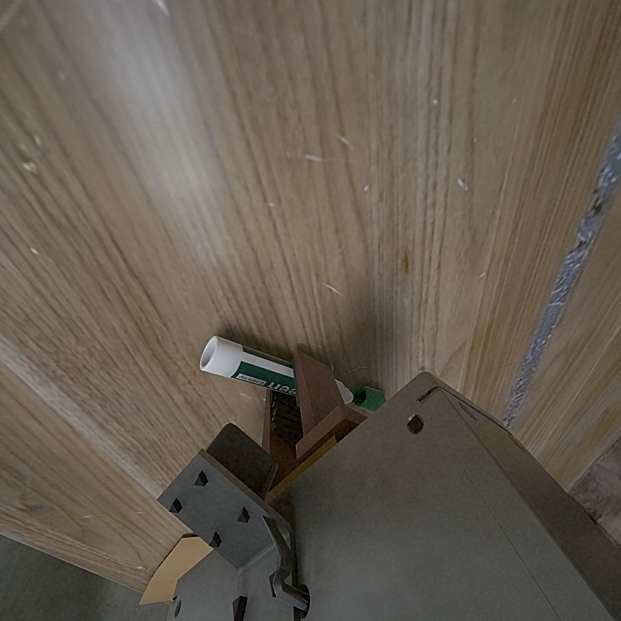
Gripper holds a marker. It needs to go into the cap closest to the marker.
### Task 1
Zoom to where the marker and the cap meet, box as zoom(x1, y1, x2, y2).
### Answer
zoom(300, 350, 400, 450)
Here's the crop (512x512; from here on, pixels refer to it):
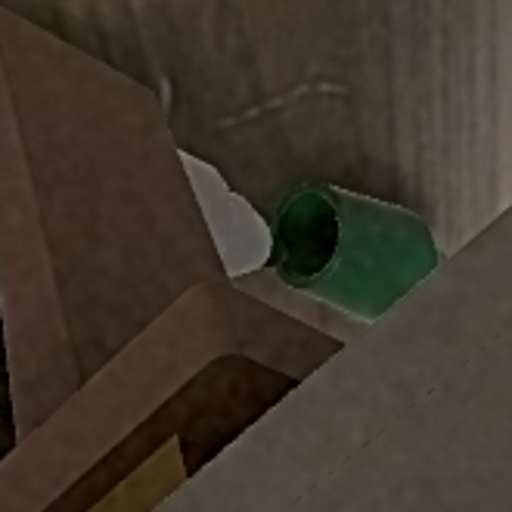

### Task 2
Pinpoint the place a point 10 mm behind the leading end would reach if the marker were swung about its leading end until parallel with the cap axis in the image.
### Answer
[234, 237]

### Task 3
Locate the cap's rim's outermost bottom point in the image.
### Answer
[293, 276]

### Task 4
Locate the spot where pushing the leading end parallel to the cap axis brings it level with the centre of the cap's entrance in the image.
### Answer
[305, 262]

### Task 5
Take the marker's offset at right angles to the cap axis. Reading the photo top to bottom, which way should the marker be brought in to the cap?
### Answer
Toward the top

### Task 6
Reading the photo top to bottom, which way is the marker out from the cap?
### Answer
Toward the bottom

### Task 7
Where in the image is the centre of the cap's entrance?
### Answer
[305, 234]

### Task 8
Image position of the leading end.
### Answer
[284, 254]

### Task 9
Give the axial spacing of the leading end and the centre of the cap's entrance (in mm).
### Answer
4 mm

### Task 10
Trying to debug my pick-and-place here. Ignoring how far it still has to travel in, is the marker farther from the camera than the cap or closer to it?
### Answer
Closer

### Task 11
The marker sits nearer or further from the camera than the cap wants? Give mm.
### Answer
Nearer, 2 mm.

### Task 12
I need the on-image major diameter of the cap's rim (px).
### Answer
86 px

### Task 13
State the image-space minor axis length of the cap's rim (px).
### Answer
60 px

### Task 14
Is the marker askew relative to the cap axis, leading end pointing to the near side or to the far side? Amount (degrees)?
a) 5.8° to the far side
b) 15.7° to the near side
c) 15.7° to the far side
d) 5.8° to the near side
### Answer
a

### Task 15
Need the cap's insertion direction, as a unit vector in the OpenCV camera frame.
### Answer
[0.79, 0.41, 0.46]

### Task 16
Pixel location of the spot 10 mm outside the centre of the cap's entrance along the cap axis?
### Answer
[257, 217]

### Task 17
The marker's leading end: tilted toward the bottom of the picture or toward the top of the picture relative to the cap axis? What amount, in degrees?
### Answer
up, 1.0°

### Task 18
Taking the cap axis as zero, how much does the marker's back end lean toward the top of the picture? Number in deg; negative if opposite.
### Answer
-1.0
